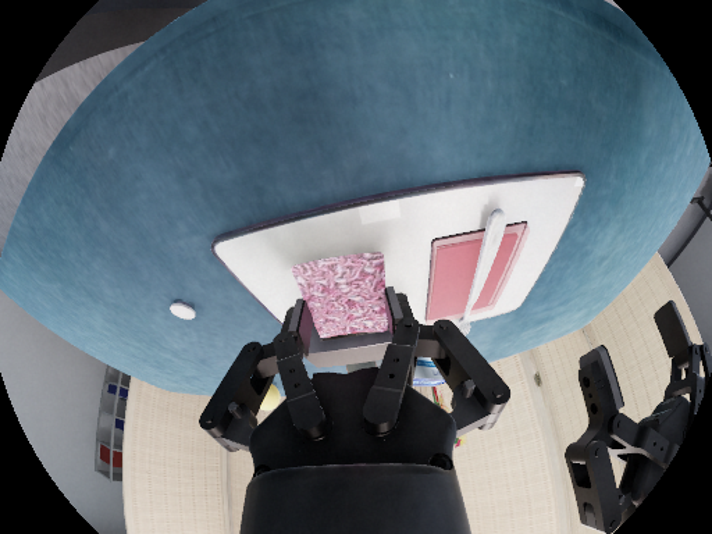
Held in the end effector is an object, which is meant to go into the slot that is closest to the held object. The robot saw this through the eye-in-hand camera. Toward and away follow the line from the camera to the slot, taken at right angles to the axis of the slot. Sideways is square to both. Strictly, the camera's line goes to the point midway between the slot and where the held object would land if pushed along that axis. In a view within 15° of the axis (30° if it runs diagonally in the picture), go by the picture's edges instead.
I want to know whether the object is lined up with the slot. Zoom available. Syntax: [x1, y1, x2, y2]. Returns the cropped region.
[290, 240, 440, 390]
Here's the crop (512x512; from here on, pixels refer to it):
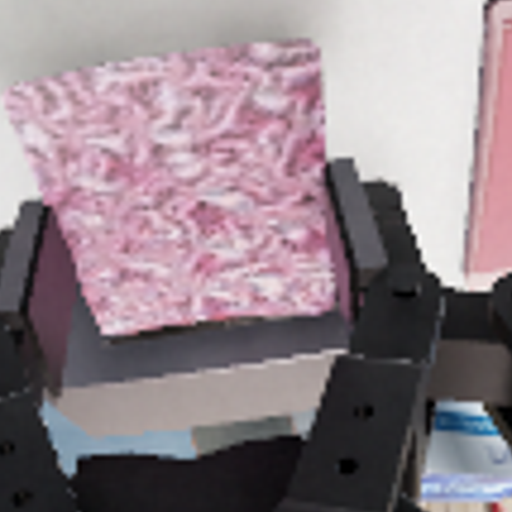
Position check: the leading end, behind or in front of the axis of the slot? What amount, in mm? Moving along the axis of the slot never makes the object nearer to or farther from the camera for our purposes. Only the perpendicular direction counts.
In front, 5 mm
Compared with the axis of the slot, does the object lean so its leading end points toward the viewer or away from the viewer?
Toward
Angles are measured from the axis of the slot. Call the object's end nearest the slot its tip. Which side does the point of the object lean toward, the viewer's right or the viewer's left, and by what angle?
The viewer's left, 8°
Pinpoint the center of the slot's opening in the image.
x=218, y=320
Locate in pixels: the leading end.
x=217, y=322
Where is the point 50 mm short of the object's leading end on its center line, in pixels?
x=186, y=192
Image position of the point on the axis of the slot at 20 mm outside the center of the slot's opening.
x=200, y=288
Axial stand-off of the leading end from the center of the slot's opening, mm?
Hard to tell at this size: probably 0 to 15 mm. A closer look would help.
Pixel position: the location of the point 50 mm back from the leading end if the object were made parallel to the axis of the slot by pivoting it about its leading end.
x=164, y=224
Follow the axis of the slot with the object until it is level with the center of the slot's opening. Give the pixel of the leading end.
x=225, y=336
